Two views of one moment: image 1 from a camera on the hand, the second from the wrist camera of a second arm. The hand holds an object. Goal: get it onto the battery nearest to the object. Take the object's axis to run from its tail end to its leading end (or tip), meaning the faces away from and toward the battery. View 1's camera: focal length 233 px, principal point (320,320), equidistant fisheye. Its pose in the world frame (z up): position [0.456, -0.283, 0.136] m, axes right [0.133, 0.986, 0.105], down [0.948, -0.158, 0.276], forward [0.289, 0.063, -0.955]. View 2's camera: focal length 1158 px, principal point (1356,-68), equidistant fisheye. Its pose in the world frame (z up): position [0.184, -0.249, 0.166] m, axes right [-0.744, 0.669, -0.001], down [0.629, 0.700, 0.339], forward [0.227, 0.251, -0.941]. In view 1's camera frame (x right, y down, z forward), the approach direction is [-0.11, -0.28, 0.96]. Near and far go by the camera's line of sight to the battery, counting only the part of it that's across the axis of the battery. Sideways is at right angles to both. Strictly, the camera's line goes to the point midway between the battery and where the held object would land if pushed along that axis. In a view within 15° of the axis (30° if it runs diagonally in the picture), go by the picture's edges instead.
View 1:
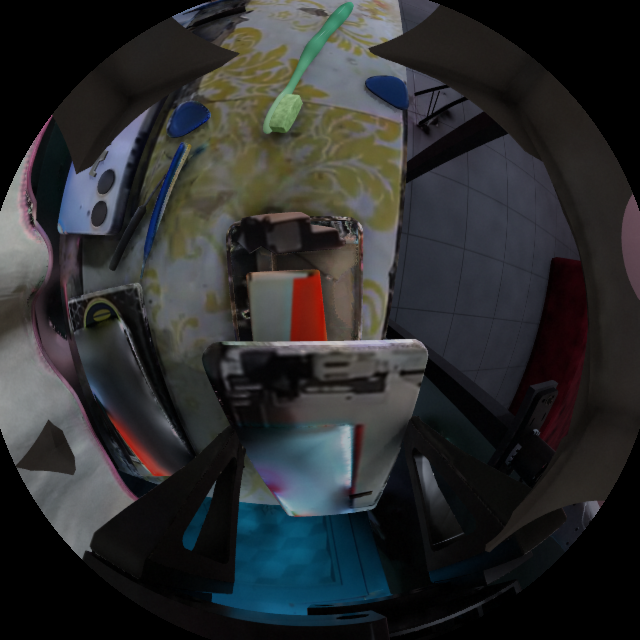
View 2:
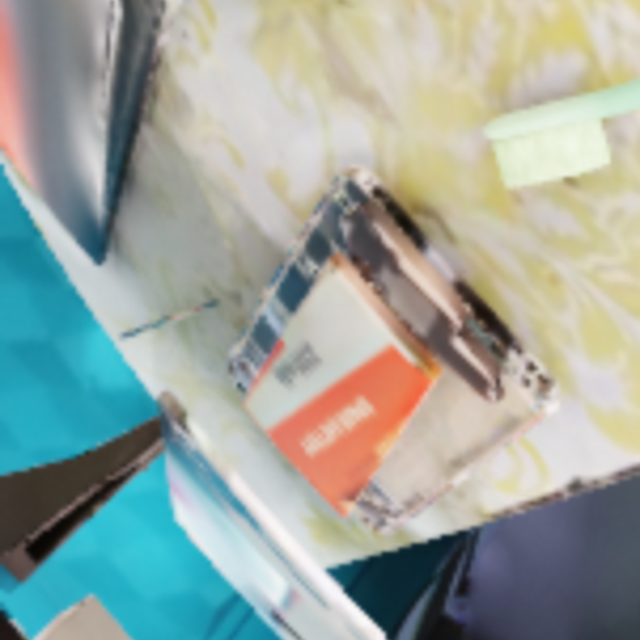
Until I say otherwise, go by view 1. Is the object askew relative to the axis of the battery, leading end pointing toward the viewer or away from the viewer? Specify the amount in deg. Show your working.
Leading end at (322,467)
10 mm back along its center line: (323,483)
If it were straight, that would be at (324,481)
The difference has a component of 1.5 px away from the viewer
At about 1.0 px/mm, that's 1.5 / 1.0 = 1.5 mm
Its tail end leans asin(1.5 / 10) = 9° that way, so its leading end points toward the viewer
Answer: 9 deg toward
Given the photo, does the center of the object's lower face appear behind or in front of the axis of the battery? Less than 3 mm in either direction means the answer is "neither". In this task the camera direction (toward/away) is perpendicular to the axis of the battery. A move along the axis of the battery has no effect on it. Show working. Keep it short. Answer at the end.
View 1: leading end at (322,467), battery at (297,377)
View 2: leading end at (253,552), battery at (331,406)
Let g be the gap along the axis, d the offset away from view 1's camera, and s the offset to the right in view 1
s ≈ 9.0 mm
In view 1 it looks 50.5 mm out along the axis: 0.5 g + 0.86 d - 0.05 s = 50.5
In view 2 it looks 52.8 mm out along the axis: 0.91 g + 0.41 d - 0.02 s = 52.8
Solving: g = 42.7 mm, d = 34.4 mm
Answer: Behind
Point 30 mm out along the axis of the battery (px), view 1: (298,407)
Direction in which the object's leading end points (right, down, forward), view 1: [-0.05, -0.42, 0.91]
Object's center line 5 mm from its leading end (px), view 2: (243,563)
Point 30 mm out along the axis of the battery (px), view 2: (273,472)
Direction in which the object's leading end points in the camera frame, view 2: [0.15, -0.37, 0.91]
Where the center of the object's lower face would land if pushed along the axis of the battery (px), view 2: (328,461)
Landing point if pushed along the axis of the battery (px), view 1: (315,418)
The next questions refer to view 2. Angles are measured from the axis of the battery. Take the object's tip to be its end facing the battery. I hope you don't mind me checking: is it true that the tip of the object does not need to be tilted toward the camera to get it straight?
Yes
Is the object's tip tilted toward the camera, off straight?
Yes.
